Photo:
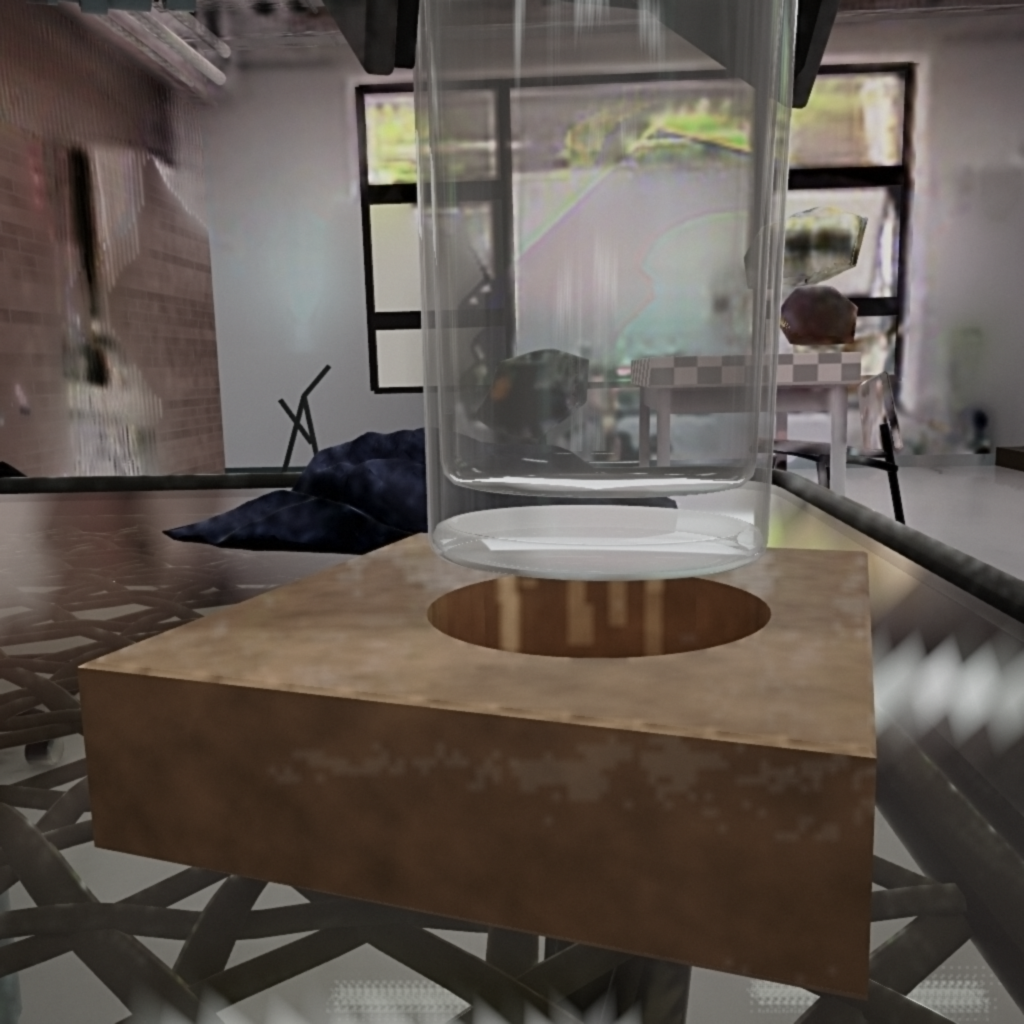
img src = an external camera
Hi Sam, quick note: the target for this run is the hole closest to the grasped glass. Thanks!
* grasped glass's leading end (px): (595, 552)
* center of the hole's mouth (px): (596, 606)
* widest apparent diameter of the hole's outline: 344 px
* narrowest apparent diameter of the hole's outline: 88 px
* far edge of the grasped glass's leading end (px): (594, 530)
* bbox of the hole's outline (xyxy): [426, 570, 770, 658]
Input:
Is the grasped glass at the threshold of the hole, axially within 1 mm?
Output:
no
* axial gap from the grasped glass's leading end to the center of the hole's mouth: 8.8 mm
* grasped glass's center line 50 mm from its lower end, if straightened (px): (591, 226)
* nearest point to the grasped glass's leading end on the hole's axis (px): (595, 552)
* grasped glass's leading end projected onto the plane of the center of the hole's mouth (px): (595, 606)
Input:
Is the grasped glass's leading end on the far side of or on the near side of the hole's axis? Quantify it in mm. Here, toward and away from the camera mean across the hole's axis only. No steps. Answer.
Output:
near side, 0.1 mm
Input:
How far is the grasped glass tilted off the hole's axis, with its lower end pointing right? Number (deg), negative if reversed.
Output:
-1
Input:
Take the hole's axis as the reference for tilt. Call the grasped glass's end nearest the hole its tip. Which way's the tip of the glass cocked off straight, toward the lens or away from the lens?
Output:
Toward
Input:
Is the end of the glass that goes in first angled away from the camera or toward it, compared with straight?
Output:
toward
